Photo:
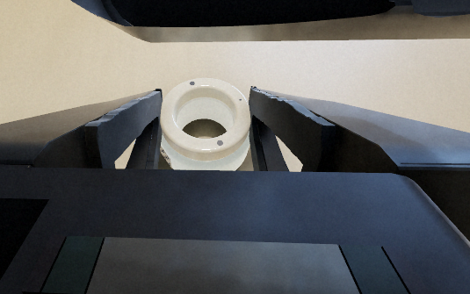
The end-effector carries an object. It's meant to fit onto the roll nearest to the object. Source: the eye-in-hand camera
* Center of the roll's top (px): (204, 121)
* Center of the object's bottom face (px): (204, 121)
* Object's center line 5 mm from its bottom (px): (204, 114)
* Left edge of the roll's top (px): (157, 119)
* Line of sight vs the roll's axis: 33°
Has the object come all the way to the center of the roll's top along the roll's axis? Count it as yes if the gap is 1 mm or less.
No
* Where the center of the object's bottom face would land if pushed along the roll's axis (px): (204, 124)
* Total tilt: 1°
